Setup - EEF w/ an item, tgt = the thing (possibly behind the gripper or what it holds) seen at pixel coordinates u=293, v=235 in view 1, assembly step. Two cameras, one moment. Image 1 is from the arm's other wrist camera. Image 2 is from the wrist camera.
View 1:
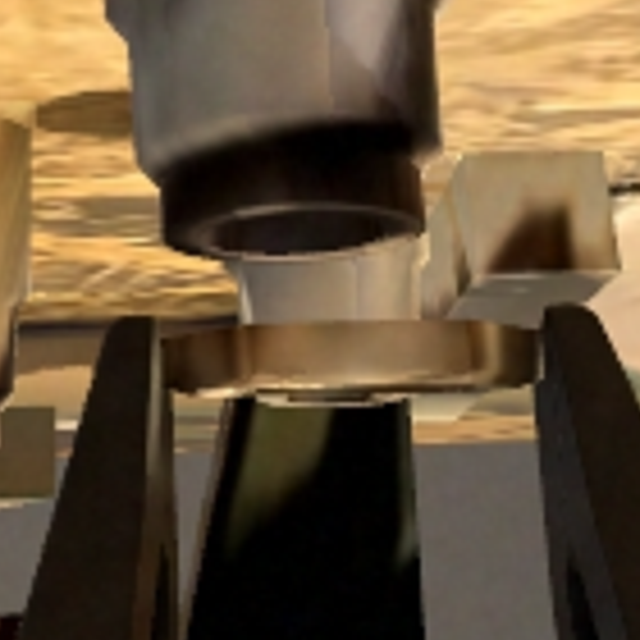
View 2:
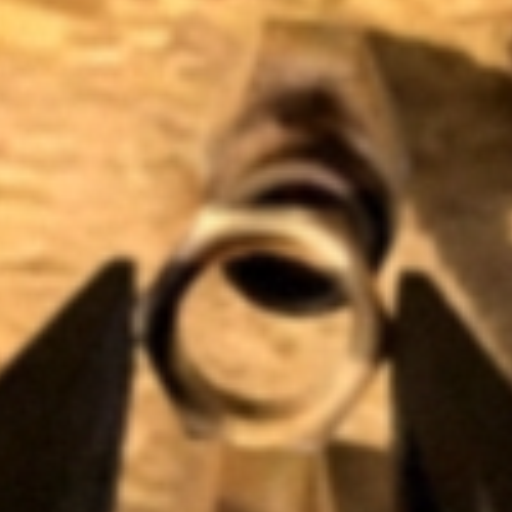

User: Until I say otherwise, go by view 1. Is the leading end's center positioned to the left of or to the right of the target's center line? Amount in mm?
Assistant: 3.6 mm right
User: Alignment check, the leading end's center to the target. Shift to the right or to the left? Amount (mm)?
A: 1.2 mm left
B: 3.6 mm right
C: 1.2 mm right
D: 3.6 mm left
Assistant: D
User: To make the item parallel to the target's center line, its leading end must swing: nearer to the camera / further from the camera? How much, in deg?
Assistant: 5.5° further
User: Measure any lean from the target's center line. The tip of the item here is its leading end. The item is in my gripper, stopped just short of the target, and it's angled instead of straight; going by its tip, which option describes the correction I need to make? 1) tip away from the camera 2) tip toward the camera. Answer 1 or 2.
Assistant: 1
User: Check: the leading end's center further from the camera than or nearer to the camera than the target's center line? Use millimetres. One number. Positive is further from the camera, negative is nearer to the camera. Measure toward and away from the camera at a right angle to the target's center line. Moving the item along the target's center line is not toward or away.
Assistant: -4.7
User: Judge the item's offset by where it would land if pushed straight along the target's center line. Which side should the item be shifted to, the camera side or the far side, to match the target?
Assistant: The far side, 4.7 mm.
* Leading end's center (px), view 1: [347, 335]
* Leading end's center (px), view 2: [265, 317]
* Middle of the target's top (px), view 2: [301, 238]
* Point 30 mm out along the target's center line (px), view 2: [296, 419]
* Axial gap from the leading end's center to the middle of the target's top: 8.8 mm
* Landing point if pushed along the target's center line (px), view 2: [269, 272]
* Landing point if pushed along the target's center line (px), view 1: [338, 219]
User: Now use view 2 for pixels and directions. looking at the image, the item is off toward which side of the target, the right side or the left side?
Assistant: the left side
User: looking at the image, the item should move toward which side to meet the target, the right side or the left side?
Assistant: the right side
